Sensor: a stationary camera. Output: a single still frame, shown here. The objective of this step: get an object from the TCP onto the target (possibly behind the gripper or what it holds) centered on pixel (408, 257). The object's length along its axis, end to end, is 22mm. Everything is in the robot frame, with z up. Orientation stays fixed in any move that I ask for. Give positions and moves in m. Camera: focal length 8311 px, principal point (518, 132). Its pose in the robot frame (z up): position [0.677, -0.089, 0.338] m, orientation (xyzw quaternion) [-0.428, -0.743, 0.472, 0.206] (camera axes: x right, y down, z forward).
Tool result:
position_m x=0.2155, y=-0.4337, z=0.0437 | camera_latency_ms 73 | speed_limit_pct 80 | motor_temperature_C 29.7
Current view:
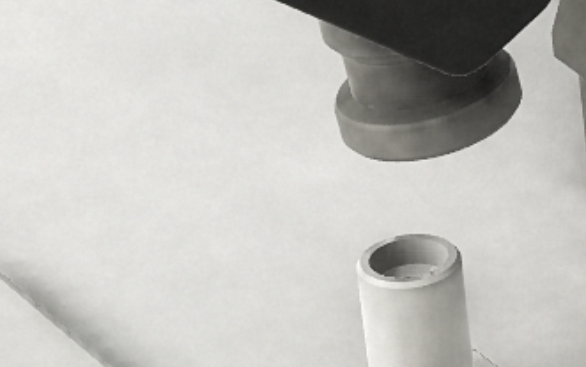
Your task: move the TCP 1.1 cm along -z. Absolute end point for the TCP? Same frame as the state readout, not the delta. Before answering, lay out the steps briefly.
Now at x=0.2155, y=-0.4337, z=0.0437
Move by x=0.0000, y=0.0000, z=-0.0110
x: 0.2155 + 0.0000 = 0.2155
y: -0.4337 + 0.0000 = -0.4337
z: 0.0437 - 0.0110 = 0.0327
So: x=0.2155, y=-0.4337, z=0.0327
